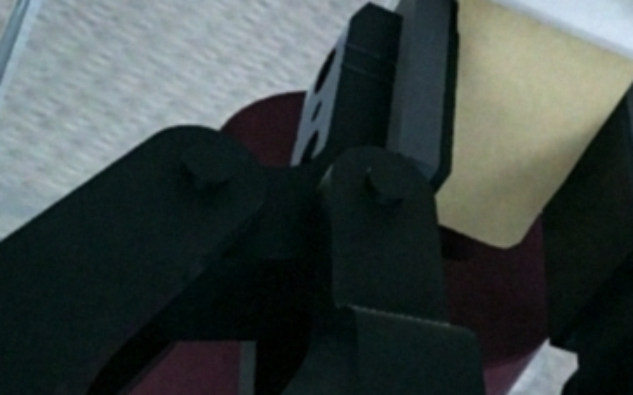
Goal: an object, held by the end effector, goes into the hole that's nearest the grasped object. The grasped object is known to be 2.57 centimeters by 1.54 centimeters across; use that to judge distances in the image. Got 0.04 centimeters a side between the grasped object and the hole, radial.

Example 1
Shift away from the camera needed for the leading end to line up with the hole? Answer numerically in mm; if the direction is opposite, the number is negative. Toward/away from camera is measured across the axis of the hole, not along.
9.9
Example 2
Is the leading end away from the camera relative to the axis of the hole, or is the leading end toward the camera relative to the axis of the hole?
toward
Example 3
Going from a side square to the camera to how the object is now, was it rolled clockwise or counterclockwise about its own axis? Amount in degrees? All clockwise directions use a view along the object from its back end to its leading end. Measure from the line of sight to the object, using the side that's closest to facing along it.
counterclockwise, 19 degrees
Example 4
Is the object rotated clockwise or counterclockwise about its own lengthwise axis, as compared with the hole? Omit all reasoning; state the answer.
clockwise
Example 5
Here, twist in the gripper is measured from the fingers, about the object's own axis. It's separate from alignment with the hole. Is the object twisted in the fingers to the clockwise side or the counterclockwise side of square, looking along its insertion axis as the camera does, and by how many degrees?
the clockwise side, 2 degrees
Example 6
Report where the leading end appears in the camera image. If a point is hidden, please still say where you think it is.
[441, 197]
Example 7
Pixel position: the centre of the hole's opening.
[399, 214]
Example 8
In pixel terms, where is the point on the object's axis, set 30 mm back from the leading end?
[540, 46]
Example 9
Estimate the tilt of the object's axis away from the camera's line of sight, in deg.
55 degrees
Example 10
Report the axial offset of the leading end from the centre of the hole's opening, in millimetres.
13.5 mm
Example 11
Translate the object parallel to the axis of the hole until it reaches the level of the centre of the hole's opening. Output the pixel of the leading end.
[402, 260]
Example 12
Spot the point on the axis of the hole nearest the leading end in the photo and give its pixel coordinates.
[436, 153]
